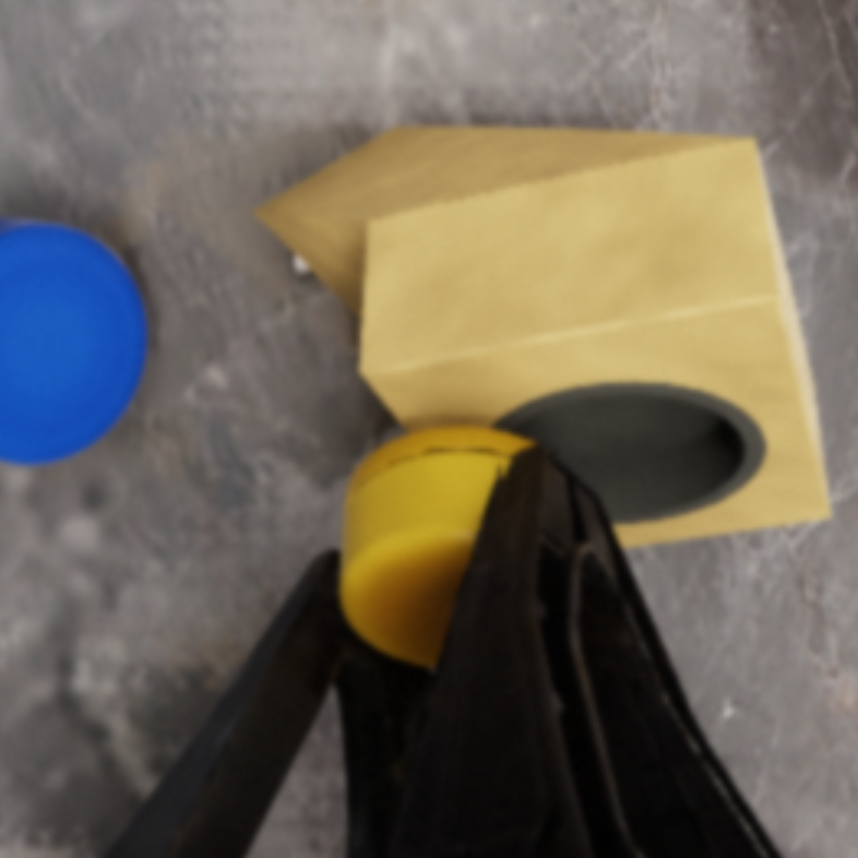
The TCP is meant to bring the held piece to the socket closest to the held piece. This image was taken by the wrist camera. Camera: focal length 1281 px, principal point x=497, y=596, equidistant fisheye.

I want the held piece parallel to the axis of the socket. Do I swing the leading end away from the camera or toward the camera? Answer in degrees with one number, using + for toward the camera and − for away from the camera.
12
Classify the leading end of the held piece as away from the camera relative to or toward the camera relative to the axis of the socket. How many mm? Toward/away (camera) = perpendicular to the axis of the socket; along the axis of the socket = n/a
Toward, 3.4 mm
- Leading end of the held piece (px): x=462, y=505
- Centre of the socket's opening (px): x=621, y=460
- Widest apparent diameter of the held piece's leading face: 235 px
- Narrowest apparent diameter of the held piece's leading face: 149 px
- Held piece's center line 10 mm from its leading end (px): x=461, y=567
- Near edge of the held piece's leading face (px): x=454, y=424
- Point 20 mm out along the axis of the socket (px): x=628, y=598
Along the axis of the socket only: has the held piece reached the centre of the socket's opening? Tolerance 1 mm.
No
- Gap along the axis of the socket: 8.0 mm
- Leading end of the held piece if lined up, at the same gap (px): x=623, y=513
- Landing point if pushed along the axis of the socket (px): x=463, y=451
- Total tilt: 12°
